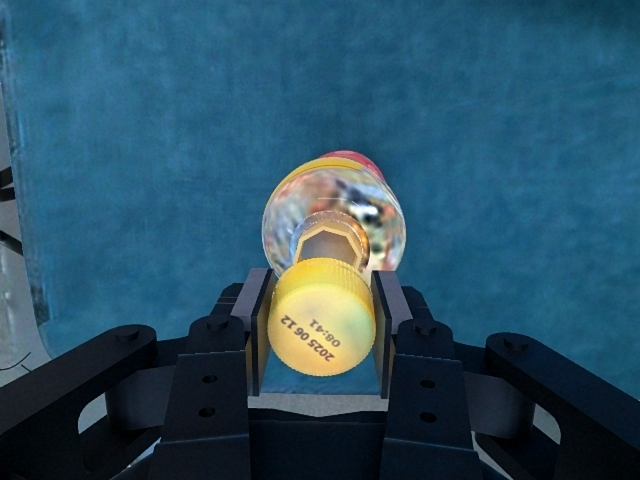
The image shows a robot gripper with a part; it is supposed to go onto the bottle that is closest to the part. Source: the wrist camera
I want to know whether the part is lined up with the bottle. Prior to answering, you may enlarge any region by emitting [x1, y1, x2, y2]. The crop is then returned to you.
[240, 170, 460, 390]
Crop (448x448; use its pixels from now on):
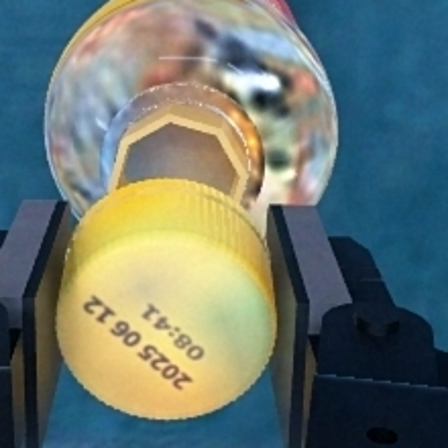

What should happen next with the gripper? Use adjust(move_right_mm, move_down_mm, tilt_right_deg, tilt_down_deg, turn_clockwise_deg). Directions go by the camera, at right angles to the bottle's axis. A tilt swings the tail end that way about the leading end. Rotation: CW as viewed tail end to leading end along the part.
adjust(-0.6, -4.9, -3, -12, 0)

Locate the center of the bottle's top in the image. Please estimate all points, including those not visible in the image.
(177, 183)

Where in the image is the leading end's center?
(167, 270)

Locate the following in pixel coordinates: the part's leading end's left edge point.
(64, 271)

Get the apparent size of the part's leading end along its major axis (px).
207

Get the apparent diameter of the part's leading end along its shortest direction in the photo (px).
179

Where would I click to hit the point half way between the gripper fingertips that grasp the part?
(167, 278)

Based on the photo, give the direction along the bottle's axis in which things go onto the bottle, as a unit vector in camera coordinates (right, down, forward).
[0.07, -0.20, 0.98]

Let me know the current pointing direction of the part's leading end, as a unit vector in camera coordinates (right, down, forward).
[0.02, -0.40, 0.92]

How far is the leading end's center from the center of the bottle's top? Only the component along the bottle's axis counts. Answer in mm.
Unclear when looking along the axis: about 30 to 50 mm. A side view would help.

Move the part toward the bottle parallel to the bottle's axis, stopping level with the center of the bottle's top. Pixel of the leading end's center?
(180, 209)
